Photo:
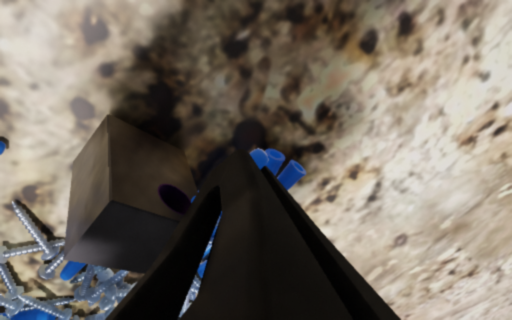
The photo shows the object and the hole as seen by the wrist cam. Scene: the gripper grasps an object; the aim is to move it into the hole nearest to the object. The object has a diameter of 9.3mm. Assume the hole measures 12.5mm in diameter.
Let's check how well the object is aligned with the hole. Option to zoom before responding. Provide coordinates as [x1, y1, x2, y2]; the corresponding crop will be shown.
[140, 110, 290, 260]
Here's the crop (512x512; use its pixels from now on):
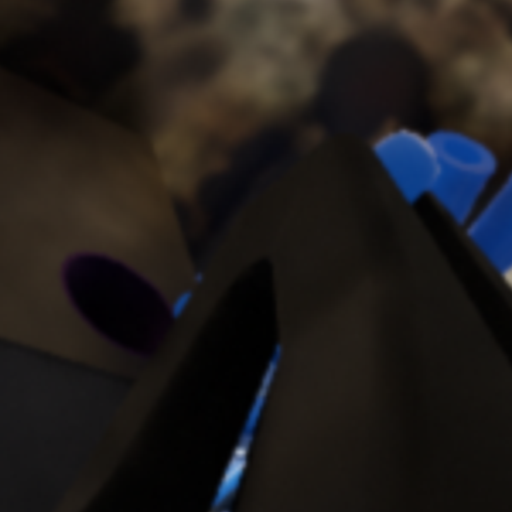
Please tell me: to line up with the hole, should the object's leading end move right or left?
left
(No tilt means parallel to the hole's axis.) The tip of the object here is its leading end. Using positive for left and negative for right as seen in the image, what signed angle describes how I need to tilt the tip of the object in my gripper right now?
-5°
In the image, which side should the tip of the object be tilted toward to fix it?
Right
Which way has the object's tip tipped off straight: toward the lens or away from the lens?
Away from the lens, by 3°.
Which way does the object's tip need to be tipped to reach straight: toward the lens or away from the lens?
Toward the lens, by 3°.
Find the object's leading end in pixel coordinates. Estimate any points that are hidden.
(212, 336)
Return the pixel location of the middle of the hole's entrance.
(123, 303)
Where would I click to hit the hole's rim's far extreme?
(146, 281)
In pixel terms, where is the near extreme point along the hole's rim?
(97, 328)
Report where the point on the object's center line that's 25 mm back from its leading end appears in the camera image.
(400, 169)
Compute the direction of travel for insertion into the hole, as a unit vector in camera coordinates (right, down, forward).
[-0.66, 0.71, 0.26]
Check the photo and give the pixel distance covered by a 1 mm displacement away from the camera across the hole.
5.4
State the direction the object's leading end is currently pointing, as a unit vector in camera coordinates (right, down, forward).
[-0.71, 0.63, 0.30]
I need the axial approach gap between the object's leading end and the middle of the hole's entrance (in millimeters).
3.0 mm
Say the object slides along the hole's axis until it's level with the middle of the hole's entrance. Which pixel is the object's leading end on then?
(193, 356)
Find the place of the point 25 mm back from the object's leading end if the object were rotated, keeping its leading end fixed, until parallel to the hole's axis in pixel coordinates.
(384, 149)
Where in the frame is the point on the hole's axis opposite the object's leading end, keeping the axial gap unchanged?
(142, 282)
